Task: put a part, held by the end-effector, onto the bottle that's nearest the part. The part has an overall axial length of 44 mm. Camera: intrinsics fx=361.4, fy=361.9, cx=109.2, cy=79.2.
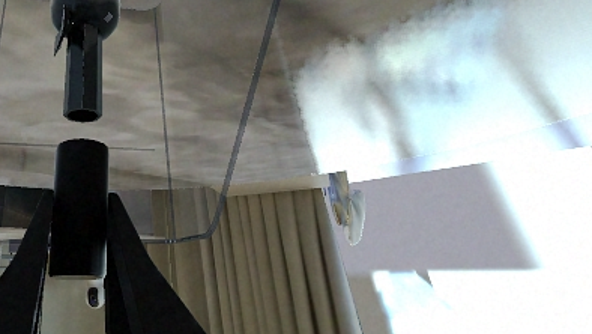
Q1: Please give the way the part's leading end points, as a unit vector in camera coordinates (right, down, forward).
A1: [0.00, -0.83, 0.55]
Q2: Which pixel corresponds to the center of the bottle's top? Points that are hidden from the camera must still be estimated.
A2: [82, 115]
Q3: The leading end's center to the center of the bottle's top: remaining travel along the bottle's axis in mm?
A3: 14.1 mm
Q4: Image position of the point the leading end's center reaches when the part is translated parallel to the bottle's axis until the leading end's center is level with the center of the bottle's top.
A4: [83, 115]
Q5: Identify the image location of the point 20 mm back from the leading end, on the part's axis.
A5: [80, 201]
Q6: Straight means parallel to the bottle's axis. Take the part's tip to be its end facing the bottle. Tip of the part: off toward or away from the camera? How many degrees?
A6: Away, 6°
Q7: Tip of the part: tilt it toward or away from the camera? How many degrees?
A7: Toward, 6°
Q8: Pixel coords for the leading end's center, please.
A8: [82, 149]
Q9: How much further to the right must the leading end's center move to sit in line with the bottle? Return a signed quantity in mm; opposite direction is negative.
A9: -0.3
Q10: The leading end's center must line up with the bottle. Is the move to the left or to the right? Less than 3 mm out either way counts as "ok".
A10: ok
